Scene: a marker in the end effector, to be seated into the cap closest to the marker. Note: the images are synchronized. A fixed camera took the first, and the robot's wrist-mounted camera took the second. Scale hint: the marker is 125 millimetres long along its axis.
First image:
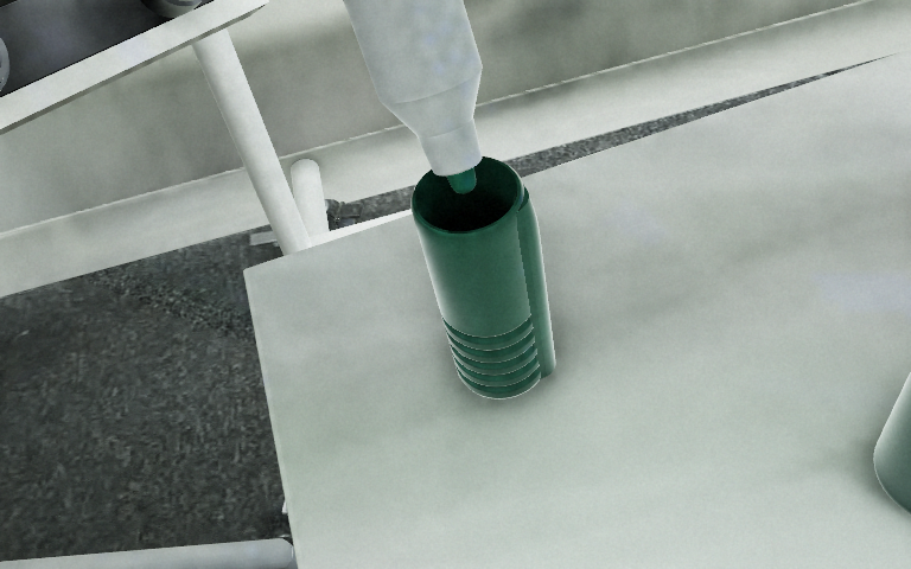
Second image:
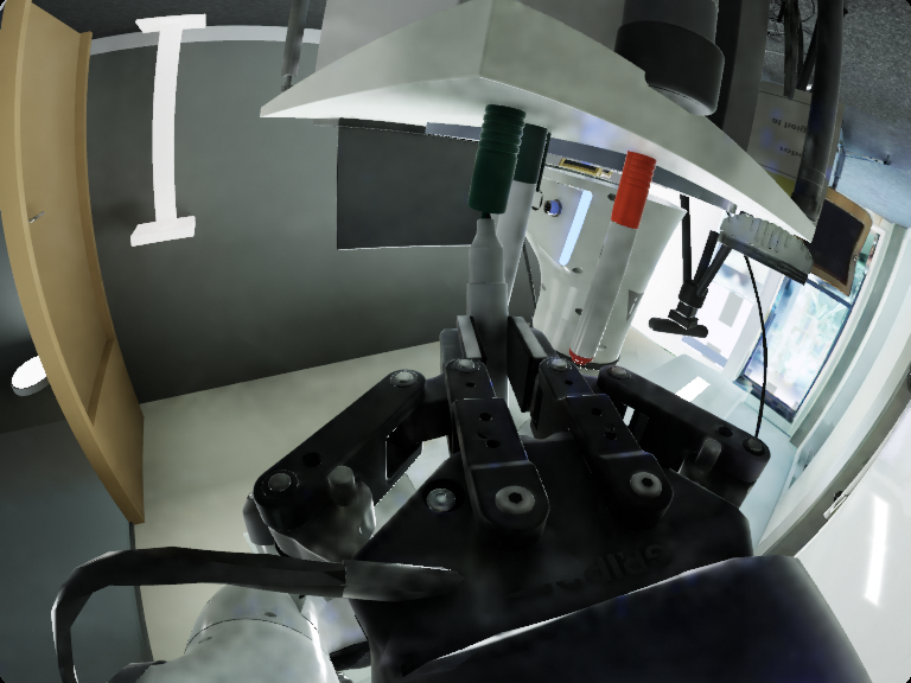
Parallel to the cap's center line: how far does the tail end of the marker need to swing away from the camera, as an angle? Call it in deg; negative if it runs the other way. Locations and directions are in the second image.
22
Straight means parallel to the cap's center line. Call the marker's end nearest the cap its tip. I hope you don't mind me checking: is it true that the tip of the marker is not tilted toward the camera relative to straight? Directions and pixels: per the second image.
Yes
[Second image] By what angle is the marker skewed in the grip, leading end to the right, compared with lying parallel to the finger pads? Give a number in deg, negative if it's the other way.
-1
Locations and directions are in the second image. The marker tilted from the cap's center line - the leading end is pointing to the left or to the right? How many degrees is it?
12° left
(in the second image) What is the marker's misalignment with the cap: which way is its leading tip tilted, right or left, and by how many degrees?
Left, 12 degrees
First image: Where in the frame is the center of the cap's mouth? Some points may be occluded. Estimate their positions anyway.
(466, 194)
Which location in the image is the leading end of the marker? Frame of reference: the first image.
(466, 191)
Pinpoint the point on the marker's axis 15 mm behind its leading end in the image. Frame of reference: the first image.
(433, 89)
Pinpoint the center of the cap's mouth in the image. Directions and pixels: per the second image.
(486, 208)
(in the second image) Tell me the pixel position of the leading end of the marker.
(485, 210)
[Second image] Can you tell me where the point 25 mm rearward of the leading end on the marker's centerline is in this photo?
(487, 271)
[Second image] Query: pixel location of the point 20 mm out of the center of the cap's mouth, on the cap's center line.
(477, 254)
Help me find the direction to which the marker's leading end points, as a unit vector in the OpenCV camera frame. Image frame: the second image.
[-0.02, -0.99, -0.14]
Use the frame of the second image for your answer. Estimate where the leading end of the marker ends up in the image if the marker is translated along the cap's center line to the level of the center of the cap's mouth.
(486, 208)
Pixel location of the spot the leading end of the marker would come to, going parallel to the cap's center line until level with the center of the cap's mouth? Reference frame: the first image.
(467, 194)
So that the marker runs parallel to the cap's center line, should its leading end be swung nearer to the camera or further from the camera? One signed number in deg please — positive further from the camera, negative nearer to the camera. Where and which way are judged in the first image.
23
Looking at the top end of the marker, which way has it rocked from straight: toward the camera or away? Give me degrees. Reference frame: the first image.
Away from the camera, 23°
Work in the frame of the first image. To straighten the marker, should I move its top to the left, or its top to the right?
Top to the right
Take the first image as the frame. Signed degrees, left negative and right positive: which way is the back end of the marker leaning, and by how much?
-7°
